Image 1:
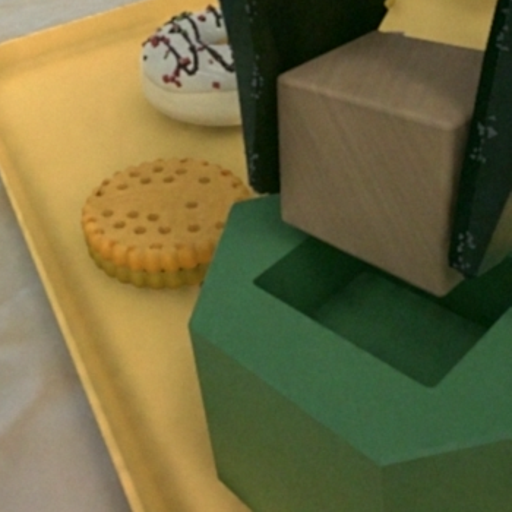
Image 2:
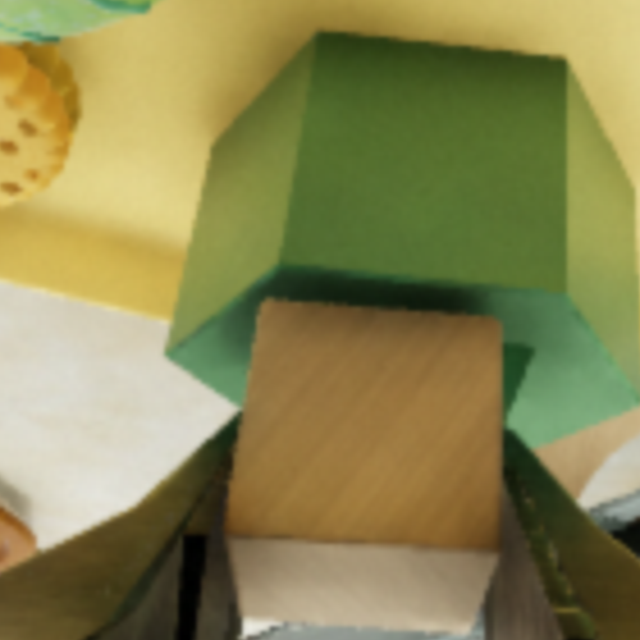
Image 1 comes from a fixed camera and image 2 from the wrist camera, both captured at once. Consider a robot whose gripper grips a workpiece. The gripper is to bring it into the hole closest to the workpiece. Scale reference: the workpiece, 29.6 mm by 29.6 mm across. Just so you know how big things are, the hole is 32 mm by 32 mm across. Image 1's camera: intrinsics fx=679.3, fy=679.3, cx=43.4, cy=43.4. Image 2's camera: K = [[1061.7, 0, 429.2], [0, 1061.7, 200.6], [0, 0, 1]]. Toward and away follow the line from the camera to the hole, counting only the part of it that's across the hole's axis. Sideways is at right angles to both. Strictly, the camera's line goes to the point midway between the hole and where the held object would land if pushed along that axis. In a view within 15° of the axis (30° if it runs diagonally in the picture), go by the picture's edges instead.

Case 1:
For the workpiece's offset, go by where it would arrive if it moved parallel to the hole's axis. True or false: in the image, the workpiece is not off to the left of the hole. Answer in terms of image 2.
False
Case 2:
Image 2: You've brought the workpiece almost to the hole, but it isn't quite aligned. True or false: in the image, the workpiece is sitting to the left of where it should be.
True
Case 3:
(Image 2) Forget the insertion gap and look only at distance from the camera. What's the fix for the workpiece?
Move it away from the camera.
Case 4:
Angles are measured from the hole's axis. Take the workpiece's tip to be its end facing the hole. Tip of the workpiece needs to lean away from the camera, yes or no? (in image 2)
No
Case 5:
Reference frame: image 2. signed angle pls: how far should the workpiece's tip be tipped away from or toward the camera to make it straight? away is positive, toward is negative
-5°
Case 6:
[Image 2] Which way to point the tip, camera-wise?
Toward the camera.
